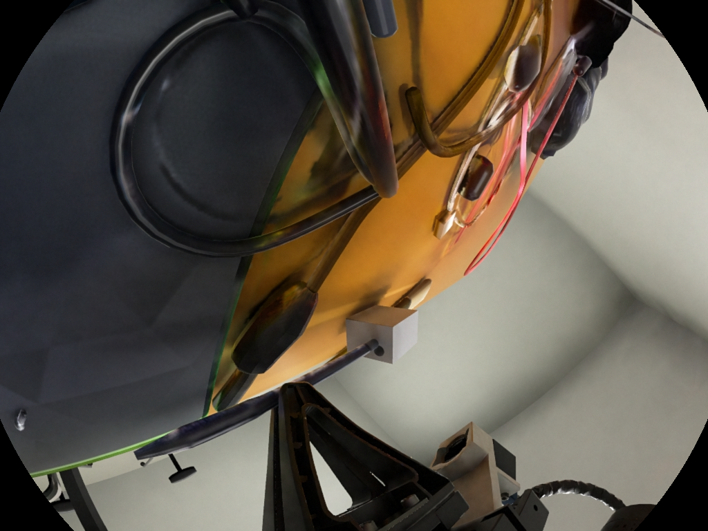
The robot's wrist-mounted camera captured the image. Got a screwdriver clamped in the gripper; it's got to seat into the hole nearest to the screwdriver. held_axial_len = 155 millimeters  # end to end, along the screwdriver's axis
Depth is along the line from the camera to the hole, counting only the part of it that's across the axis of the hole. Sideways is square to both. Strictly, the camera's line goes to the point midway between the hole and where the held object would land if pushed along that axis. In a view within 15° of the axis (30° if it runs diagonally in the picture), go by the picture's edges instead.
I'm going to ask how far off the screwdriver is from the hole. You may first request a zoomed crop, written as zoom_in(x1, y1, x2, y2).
zoom_in(330, 280, 430, 380)
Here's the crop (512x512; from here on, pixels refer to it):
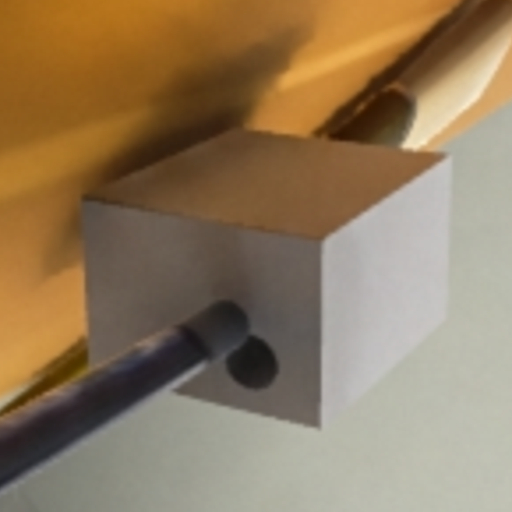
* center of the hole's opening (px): (250, 362)
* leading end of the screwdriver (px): (225, 324)
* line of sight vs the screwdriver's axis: 31°
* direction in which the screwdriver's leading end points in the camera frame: [0.51, -0.02, 0.86]
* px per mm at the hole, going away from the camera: 5.7
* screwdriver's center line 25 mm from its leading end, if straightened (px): (119, 393)
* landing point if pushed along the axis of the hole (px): (234, 318)

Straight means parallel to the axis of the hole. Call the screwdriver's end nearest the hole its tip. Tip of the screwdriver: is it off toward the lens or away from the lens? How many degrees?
Away from the lens, 7°

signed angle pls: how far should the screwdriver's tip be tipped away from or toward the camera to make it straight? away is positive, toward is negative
-7°
